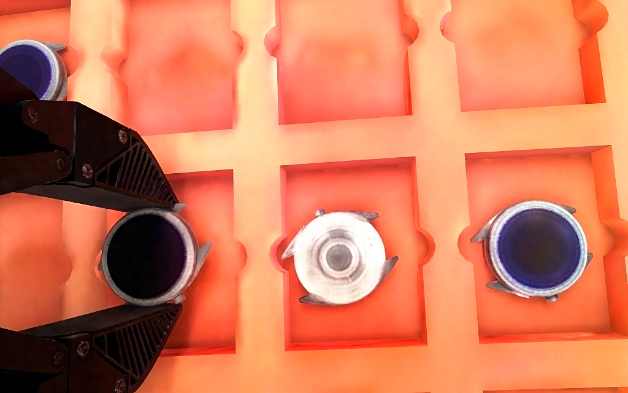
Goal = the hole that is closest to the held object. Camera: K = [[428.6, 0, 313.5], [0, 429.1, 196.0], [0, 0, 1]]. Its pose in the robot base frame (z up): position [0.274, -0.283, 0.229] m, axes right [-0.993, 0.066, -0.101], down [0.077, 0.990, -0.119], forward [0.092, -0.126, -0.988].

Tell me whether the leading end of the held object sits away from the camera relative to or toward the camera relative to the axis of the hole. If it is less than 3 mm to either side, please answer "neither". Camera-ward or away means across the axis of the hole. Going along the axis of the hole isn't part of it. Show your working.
Leading end at [157, 256], hole at [169, 262]
Gap along the axis ≈ 1.6 mm
Pushed straight in, it lands at [158, 255]
Its miss has a component of 10.9 px away from the camera
Scale that way ≈ 2.14 px/mm
Offset = 10.9 / 2.14 = 5.1 mm
Answer: Away
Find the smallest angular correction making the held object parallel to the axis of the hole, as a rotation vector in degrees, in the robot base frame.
[-1, 0, 0]
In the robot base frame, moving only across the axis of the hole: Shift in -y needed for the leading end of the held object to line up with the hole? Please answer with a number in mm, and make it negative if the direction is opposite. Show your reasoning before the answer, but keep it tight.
Move down in the image ≈ 3.4 mm, along [0.01, 1.00, 0.00]
Move away from the camera ≈ -5.1 mm, along [1.00, -0.01, 0.00]
y: 3.4 × 1.0 + -5.1 × -0.01 = 3.5 mm
Answer: -3.5
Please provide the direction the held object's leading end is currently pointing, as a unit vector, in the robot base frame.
[0.01, 0.01, -1.00]
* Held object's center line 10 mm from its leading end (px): [146, 256]
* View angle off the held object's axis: 25°
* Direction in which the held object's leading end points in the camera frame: [0.09, 0.13, 0.99]
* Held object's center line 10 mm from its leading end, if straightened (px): [146, 256]
